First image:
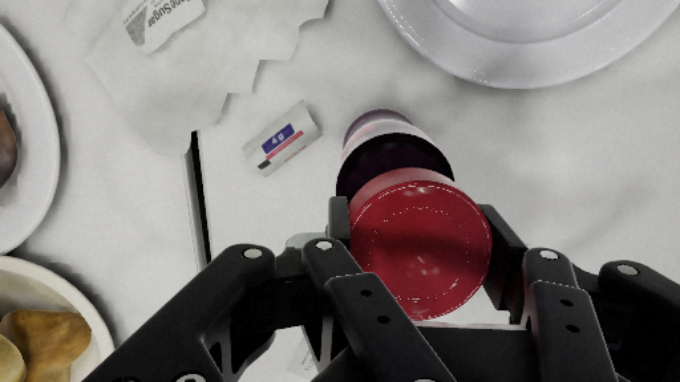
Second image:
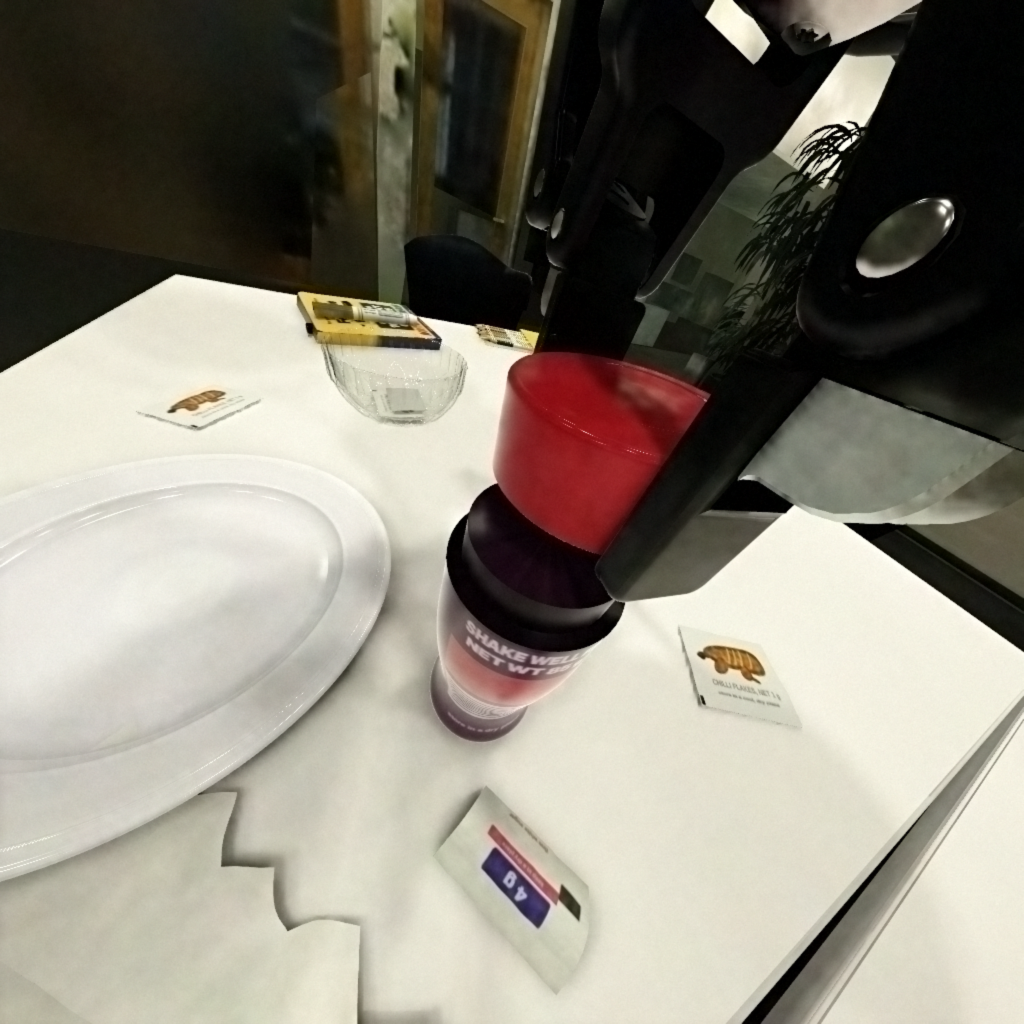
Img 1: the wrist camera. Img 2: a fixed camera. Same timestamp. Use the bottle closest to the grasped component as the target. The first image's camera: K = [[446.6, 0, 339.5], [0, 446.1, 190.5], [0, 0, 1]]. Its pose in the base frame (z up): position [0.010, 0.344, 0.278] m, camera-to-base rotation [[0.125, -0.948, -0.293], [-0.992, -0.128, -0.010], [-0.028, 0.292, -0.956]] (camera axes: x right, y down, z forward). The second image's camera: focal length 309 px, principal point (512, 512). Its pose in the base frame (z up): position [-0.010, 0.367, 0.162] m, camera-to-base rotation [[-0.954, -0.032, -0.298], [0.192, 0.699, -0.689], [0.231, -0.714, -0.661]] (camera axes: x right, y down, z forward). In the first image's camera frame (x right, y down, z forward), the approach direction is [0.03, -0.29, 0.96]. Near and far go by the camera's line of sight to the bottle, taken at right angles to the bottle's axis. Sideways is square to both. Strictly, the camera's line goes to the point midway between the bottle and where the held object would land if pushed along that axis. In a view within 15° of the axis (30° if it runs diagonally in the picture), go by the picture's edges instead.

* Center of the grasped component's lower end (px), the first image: (408, 233)
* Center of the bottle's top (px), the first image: (397, 200)
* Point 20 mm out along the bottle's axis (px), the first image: (403, 218)
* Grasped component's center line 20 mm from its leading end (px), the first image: (417, 254)
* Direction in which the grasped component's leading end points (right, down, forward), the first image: [0.00, -0.25, 0.97]
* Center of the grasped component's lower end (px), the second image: (597, 478)
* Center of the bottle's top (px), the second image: (552, 531)
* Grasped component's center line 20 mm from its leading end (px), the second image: (635, 394)
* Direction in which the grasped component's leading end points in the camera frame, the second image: [-0.18, 0.73, 0.66]
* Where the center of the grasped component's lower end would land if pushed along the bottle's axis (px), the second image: (575, 520)
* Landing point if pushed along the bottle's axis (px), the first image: (404, 219)
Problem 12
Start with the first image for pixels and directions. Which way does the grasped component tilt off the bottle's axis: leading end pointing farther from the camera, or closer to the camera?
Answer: Farther
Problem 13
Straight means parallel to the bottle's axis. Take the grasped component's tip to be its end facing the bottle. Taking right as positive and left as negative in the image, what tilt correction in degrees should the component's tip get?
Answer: 2°
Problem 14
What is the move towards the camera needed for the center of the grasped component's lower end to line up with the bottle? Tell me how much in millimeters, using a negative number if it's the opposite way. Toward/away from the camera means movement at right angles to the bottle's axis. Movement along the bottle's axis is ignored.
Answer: 8.7
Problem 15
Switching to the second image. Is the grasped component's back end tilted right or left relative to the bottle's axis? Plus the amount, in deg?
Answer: Left, 3 degrees
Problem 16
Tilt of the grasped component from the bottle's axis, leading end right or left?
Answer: Right
